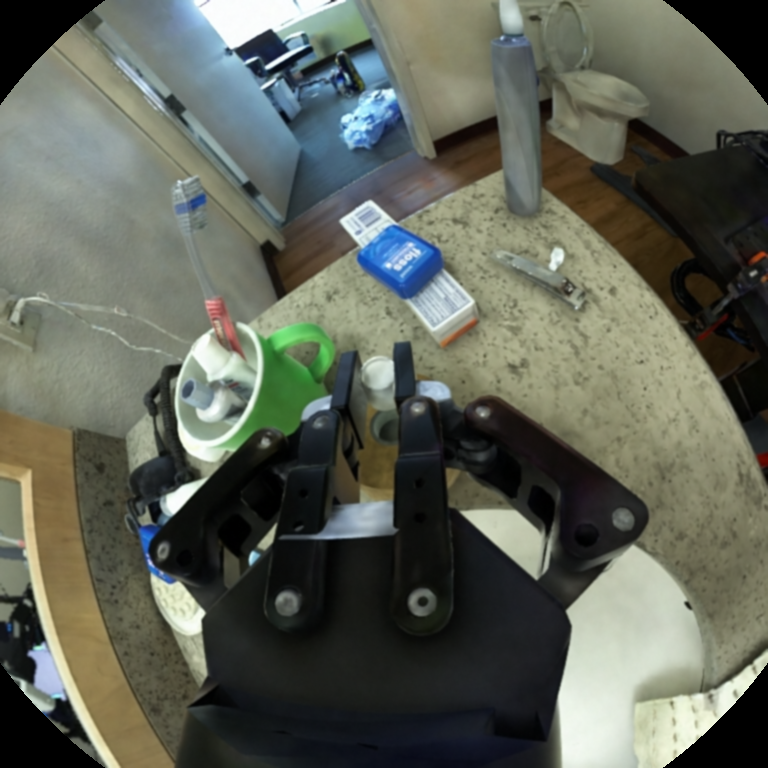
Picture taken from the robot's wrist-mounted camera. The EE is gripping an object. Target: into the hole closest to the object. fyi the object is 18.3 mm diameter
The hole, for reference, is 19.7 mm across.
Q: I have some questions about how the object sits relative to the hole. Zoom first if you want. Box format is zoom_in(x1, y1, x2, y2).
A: zoom_in(310, 310, 460, 460)
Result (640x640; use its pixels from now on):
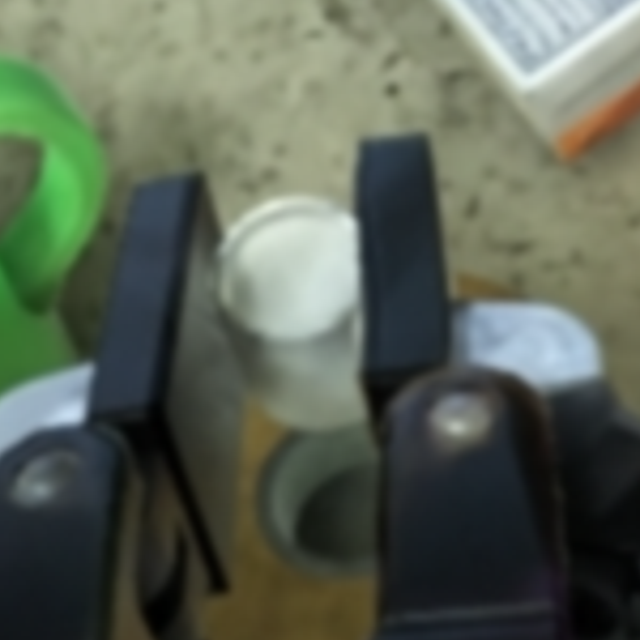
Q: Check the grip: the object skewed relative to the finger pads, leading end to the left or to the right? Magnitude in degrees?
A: 0.1° left
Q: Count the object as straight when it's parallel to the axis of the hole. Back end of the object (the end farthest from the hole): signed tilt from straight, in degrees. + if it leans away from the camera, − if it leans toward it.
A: -10.3°
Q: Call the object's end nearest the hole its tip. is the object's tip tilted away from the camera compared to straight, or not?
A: yes
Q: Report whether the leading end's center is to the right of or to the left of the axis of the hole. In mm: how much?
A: 2.9 mm right
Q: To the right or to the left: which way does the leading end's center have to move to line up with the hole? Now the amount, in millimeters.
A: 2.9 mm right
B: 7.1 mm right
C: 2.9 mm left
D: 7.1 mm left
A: C
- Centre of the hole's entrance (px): (351, 489)
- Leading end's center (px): (324, 351)
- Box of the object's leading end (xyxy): [238, 272, 413, 433]
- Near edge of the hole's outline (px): (377, 556)
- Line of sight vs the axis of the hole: 30.8°
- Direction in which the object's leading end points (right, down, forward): [0.18, 0.43, 0.89]
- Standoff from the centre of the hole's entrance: 28.8 mm
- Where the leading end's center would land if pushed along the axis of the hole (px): (375, 484)
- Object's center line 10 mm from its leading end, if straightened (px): (303, 294)
